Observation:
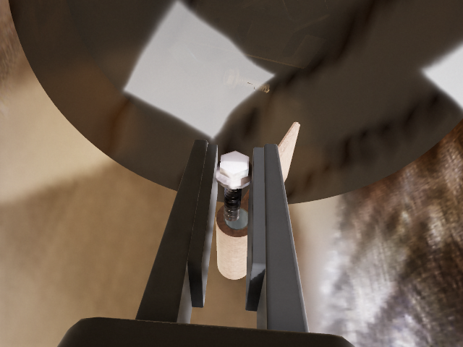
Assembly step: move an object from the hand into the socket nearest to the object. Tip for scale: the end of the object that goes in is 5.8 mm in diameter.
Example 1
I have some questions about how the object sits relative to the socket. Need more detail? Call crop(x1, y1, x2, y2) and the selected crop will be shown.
crop(180, 150, 300, 270)
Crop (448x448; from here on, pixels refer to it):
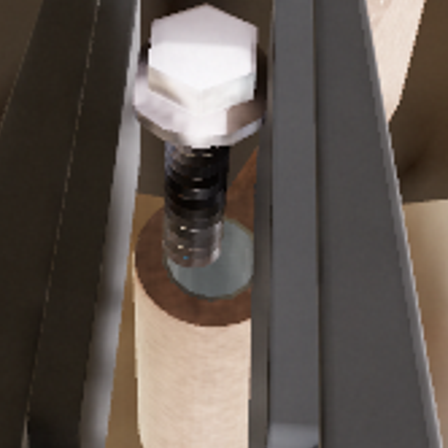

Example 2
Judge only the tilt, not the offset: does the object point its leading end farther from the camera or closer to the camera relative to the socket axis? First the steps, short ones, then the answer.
If it were straight, the object would be seen about 30° from end-on
It's seen about 36° from end-on
Its back end leans 36 - 30 = 6° farther from the camera, so its leading end points closer to the camera
So: Closer

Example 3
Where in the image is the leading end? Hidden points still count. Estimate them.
(192, 248)

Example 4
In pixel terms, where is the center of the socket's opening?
(212, 256)

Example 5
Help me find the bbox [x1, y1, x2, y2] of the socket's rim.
[168, 218, 256, 296]

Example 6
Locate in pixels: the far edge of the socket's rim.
(214, 218)

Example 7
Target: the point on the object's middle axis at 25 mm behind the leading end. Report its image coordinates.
(202, 68)

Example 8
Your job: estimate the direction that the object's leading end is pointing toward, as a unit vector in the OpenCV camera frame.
[-0.03, 0.68, 0.73]

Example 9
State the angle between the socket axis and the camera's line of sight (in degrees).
30 deg

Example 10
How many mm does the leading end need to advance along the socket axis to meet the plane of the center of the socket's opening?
2.3 mm
